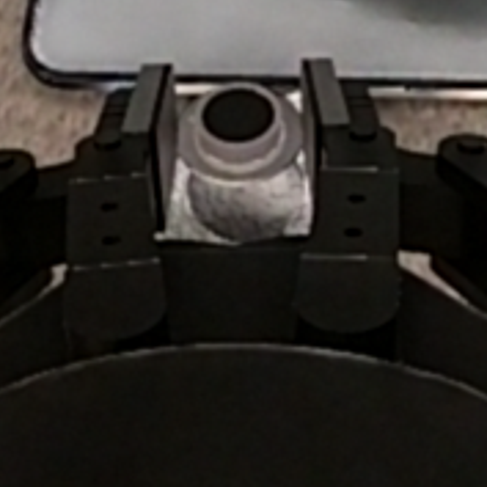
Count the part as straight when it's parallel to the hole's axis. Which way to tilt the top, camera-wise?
Toward the camera.
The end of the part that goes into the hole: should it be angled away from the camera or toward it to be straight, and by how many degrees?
Away from the camera, 17°
